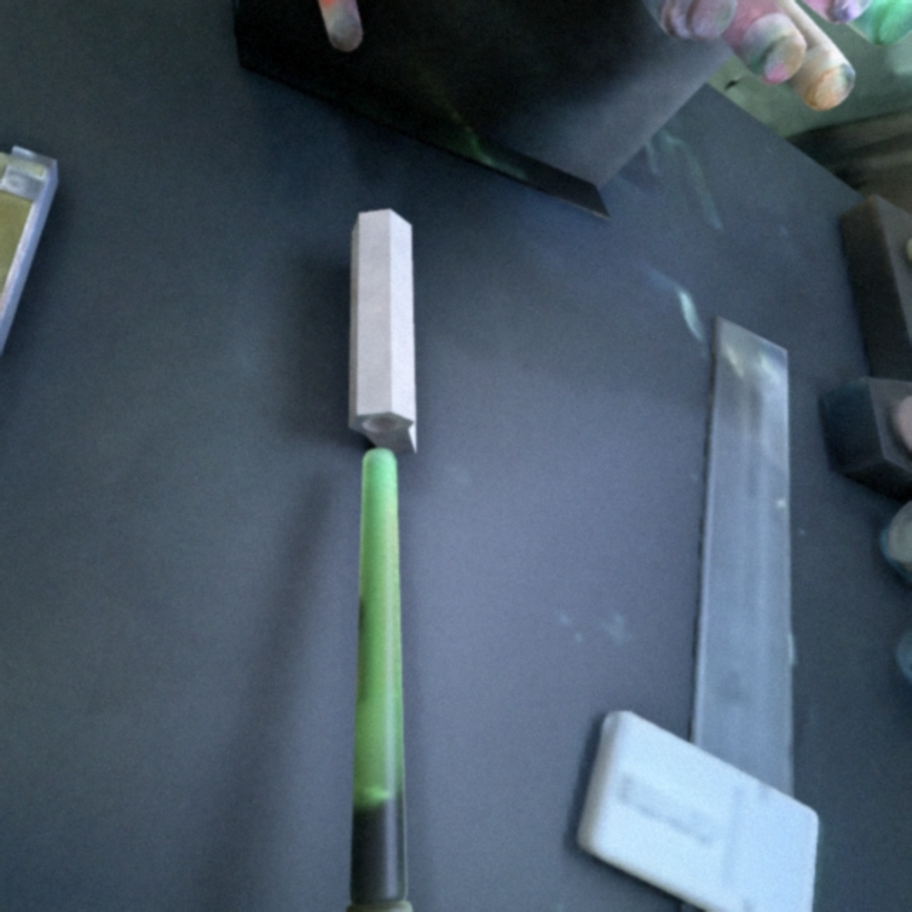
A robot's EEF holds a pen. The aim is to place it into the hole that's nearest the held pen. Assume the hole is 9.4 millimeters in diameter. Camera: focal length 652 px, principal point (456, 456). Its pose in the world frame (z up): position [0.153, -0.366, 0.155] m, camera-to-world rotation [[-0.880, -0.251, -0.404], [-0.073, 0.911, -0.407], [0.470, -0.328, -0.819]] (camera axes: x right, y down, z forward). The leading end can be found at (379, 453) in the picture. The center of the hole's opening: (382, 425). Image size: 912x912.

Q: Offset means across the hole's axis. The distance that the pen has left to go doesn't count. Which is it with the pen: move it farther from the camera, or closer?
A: Move it closer to the camera, 3 mm.

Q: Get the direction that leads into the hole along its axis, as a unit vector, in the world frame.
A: [0.13, -0.99, 0.00]

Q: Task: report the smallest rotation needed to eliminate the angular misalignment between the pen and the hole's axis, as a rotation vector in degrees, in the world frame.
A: [-9, -1, 4]

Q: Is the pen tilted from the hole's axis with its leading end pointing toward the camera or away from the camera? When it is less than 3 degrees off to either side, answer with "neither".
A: Away

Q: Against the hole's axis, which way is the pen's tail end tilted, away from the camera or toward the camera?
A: Toward

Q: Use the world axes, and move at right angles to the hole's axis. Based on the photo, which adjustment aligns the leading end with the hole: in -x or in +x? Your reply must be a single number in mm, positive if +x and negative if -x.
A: +1

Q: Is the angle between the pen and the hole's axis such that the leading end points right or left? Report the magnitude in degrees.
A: Right, 0.3 degrees

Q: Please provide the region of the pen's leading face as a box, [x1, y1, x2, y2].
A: [364, 445, 395, 460]

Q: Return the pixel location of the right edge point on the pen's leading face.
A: (395, 453)

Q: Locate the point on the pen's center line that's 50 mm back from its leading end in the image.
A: (378, 662)

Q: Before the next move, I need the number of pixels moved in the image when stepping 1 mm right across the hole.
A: 4.1

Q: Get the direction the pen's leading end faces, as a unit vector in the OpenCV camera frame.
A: [-0.06, -0.86, 0.51]

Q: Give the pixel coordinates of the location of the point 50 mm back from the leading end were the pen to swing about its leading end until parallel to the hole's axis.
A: (380, 668)

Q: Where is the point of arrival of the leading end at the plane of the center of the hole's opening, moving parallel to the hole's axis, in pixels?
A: (379, 430)

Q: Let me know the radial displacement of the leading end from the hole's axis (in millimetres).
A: 3 mm
